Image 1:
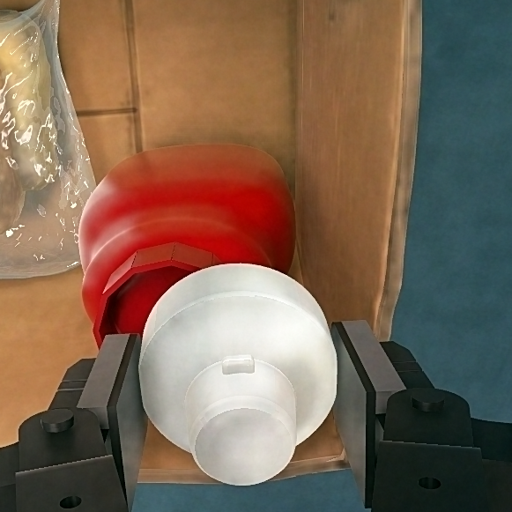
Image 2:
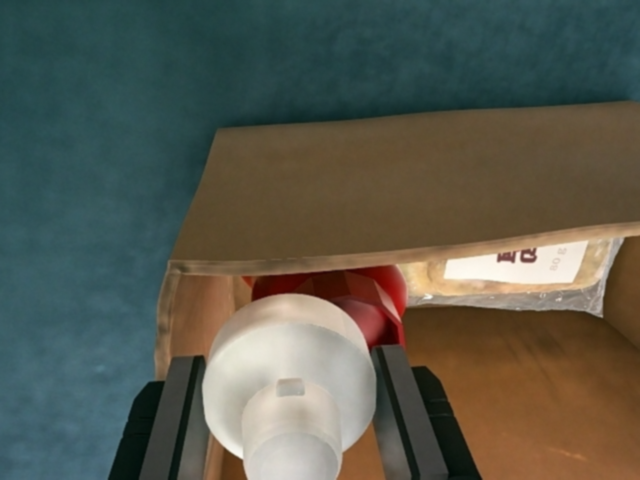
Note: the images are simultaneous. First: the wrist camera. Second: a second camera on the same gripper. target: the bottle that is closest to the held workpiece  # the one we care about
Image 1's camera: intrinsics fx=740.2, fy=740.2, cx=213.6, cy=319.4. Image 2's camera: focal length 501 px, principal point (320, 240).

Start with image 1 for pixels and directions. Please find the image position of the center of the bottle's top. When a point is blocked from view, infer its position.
(170, 333)
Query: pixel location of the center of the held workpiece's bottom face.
(235, 347)
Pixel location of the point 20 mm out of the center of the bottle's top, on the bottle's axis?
(163, 373)
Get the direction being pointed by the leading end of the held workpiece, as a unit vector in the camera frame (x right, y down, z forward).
[-0.01, -0.48, 0.88]
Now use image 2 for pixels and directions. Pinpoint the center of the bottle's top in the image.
(342, 350)
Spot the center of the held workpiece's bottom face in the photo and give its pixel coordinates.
(289, 364)
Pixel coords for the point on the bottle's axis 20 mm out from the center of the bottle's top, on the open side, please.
(354, 402)
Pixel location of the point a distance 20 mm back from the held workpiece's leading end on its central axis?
(291, 415)
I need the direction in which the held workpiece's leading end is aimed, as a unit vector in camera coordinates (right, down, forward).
[-0.08, -0.34, 0.94]
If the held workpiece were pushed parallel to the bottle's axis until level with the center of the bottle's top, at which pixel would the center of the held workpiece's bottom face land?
(288, 349)
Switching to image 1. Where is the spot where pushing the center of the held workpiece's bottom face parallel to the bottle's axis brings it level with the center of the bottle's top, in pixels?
(235, 336)
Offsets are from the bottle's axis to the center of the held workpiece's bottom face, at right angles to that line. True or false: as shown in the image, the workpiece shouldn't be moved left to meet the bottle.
False
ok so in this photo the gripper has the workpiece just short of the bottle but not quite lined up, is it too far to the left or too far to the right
too far to the right
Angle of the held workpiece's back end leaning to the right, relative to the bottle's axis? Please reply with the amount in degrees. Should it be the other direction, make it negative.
2
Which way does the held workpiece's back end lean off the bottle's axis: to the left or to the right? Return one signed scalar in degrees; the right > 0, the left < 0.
2
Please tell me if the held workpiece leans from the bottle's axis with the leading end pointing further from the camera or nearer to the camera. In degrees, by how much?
nearer, 5°
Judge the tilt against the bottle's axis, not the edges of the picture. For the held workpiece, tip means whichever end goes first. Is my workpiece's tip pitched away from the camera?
No.
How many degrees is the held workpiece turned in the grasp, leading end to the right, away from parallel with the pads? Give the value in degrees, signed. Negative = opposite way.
0
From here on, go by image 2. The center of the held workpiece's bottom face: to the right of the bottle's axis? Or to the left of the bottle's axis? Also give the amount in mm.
left, 14.7 mm
